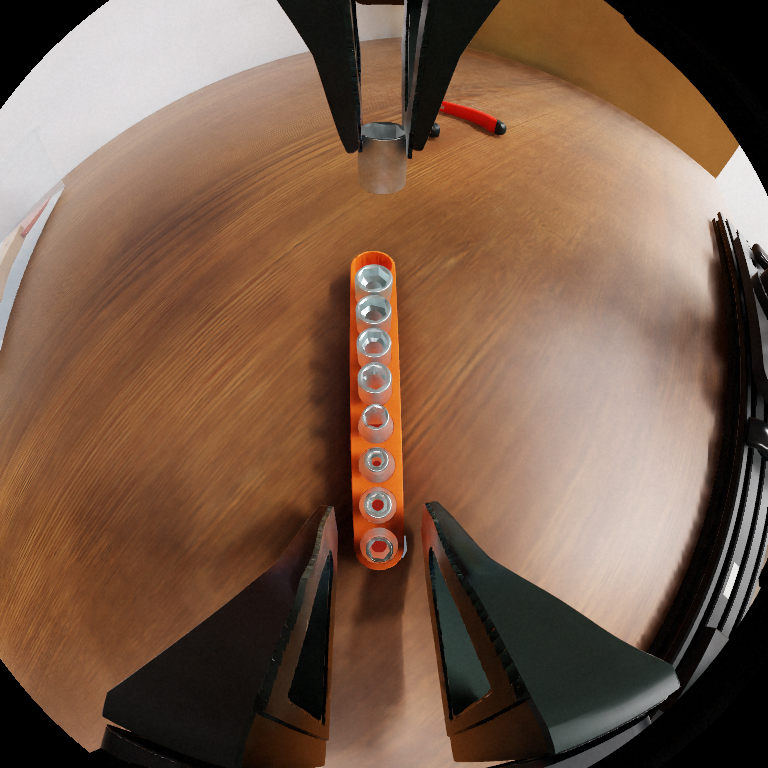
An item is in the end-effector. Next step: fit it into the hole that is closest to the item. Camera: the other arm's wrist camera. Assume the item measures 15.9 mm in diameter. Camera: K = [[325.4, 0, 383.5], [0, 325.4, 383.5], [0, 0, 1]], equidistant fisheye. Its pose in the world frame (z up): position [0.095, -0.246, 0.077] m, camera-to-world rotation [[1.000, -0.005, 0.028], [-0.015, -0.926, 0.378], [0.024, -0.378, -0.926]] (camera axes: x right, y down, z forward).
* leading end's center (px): (381,182)
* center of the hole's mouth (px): (372,265)
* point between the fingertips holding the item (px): (383,148)
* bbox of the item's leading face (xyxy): [358, 171, 405, 195]
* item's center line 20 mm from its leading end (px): (383,131)
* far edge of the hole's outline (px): (373,251)
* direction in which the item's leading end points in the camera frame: [-0.03, 0.37, 0.93]
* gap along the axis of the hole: 40 mm
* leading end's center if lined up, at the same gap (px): (372,186)
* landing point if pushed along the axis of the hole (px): (379,260)
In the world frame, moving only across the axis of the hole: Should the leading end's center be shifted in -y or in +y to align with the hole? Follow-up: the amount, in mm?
-y, 2 mm
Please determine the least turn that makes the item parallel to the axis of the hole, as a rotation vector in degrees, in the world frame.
[0, 0, 0]
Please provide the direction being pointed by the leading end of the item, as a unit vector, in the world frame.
[-0.01, 0.01, -1.00]
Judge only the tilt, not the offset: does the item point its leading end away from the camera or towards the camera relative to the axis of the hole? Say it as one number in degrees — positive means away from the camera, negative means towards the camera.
0
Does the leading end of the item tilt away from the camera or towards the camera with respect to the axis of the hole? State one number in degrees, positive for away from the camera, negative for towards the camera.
0
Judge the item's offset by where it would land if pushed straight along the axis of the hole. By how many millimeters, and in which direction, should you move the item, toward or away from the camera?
2 mm toward the camera
